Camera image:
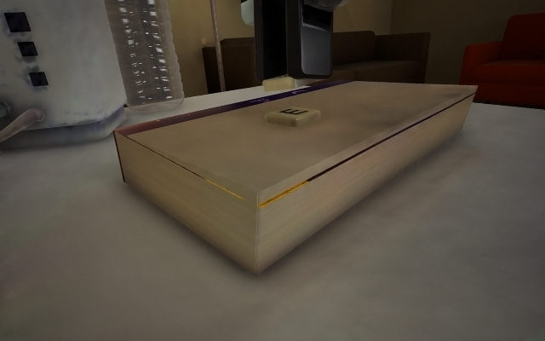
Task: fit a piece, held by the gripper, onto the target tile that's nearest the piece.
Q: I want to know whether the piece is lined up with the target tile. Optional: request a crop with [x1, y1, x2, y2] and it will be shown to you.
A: [240, 60, 340, 160]
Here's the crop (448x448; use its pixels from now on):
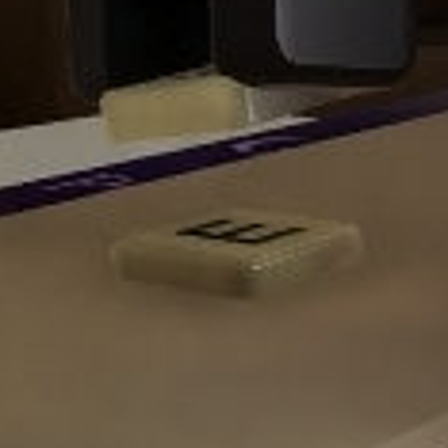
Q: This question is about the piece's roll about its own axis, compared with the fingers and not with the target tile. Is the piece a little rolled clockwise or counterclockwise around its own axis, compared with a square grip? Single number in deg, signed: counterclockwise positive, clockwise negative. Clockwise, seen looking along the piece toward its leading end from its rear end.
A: 3
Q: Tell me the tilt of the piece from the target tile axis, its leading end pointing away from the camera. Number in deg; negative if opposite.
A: -2
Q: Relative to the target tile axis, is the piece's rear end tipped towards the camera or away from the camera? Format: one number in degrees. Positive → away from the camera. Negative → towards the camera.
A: 2
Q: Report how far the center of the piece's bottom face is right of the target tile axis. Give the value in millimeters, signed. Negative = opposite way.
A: 0.2
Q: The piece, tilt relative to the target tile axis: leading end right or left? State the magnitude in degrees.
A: 8 degrees right
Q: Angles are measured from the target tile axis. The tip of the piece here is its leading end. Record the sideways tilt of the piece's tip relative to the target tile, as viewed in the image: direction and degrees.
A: Right, 8°
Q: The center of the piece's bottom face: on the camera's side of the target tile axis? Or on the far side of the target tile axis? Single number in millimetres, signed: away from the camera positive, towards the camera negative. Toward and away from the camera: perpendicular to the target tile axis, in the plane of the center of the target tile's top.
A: 0.4
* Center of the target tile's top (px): [235, 231]
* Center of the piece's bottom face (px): [233, 118]
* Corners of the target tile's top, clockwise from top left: [103, 239], [229, 206], [369, 223], [243, 262]
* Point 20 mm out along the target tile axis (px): [228, 29]
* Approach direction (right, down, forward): [0.06, 0.92, 0.39]
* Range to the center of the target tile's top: 14.5 cm
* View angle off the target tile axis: 78 degrees
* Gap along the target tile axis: 11.4 mm
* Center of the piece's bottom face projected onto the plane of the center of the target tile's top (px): [237, 230]
